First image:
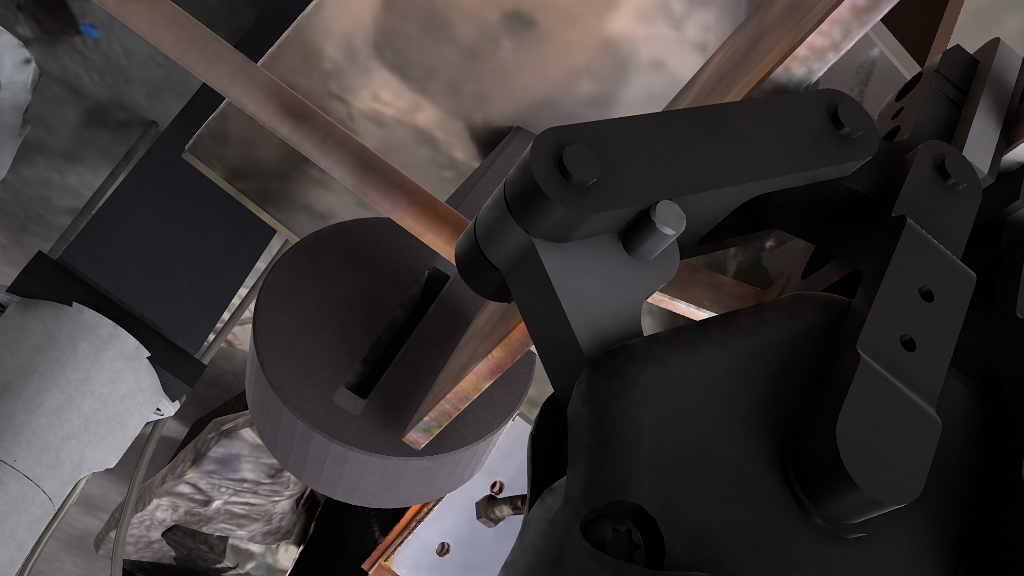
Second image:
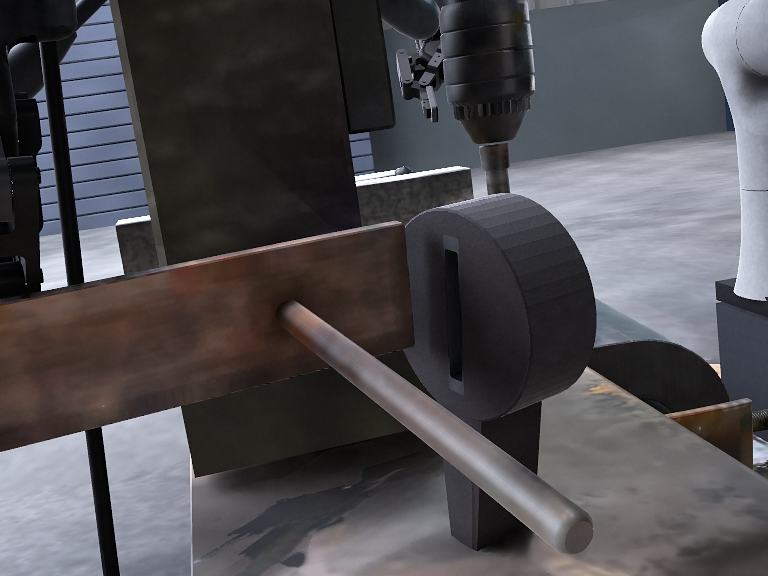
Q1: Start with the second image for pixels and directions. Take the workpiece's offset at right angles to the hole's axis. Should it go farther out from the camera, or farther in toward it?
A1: Farther in toward the camera, 14.9 mm.
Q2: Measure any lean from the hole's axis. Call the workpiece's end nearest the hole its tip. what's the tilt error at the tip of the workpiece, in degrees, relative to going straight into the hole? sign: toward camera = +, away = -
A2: +10°
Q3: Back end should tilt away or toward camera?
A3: toward
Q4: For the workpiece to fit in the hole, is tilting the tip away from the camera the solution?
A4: Yes
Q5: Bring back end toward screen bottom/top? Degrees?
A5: Toward screen bottom, 3°
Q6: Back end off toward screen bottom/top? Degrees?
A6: Toward screen top, 3°
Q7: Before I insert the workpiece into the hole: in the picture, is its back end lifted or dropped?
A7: Lifted
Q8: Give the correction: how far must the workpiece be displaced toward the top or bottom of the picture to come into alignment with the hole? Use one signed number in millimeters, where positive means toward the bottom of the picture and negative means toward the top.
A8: +16.9 mm
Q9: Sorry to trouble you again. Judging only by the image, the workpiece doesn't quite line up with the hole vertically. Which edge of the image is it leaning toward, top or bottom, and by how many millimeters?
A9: Top, 16.9 mm
